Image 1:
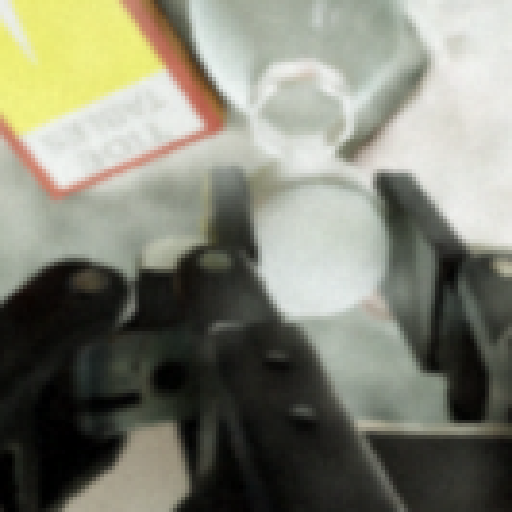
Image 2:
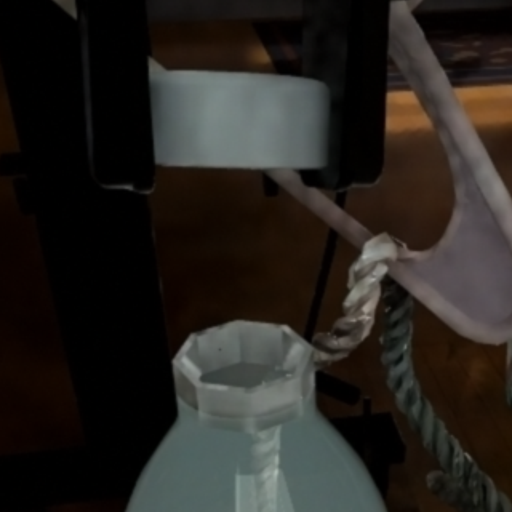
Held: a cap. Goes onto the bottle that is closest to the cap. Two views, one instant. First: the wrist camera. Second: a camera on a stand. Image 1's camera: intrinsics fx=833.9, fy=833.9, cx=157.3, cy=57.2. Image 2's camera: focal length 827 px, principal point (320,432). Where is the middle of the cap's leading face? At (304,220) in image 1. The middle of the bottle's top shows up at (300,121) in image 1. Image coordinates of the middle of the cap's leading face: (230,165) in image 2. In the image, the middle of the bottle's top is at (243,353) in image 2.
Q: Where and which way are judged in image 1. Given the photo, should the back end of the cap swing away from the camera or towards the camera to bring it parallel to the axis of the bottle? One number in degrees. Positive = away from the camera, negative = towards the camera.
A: 15
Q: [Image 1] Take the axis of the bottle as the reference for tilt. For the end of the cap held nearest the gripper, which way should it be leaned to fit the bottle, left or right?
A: left
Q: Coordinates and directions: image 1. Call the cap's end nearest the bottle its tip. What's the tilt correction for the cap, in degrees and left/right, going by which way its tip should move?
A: 9° right
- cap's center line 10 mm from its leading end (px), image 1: (313,244)
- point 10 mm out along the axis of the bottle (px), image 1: (301,147)
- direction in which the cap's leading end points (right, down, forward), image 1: [-0.01, -0.26, 0.96]
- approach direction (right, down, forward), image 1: [0.13, -0.51, 0.85]
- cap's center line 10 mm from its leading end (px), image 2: (229,93)
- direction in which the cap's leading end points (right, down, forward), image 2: [-0.03, 0.94, 0.33]
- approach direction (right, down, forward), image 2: [0.01, 0.80, 0.60]
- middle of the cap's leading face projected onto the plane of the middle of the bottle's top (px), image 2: (245,354)
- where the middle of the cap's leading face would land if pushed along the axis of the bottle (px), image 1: (301,123)
